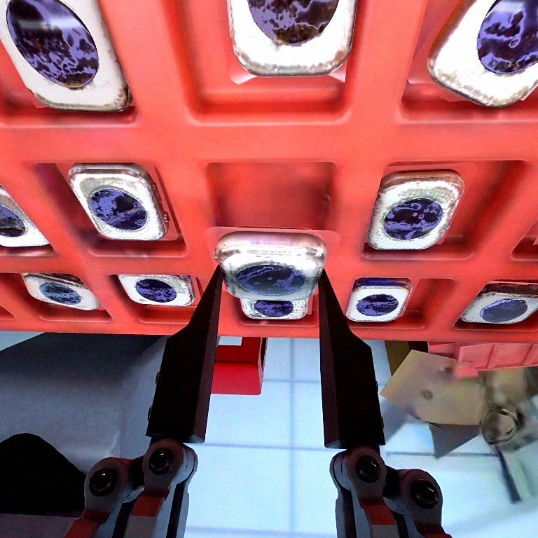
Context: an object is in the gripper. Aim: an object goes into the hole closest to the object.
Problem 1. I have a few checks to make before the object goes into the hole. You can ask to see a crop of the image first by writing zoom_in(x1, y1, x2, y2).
zoom_in(110, 60, 400, 350)
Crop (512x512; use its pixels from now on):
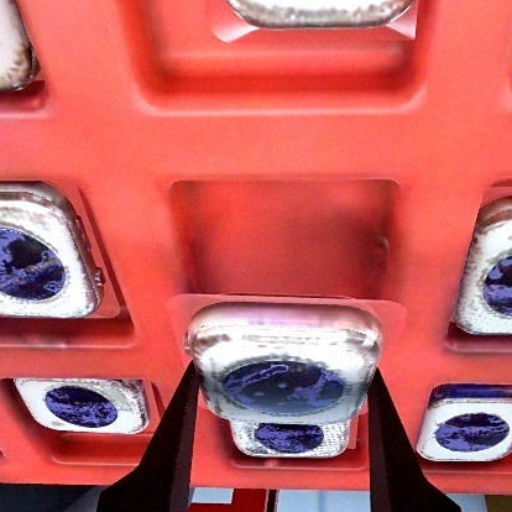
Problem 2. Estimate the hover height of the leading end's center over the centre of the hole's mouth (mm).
30.9 mm
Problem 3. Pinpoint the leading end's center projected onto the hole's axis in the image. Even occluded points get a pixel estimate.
(282, 366)
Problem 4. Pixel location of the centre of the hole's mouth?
(286, 275)
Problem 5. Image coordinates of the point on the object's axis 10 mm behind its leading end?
(283, 390)
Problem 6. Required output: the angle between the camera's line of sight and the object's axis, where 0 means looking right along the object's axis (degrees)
60°
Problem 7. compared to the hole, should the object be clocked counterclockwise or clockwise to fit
counterclockwise
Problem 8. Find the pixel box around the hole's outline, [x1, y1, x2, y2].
[154, 175, 413, 348]
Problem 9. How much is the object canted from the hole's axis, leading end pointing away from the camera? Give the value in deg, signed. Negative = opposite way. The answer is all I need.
-11
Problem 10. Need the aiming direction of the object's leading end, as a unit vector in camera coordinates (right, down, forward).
[0.03, -0.88, 0.47]
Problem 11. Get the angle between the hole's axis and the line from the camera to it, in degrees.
42°
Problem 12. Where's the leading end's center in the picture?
(285, 349)
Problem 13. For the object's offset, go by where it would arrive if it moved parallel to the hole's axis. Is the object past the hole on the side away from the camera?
No
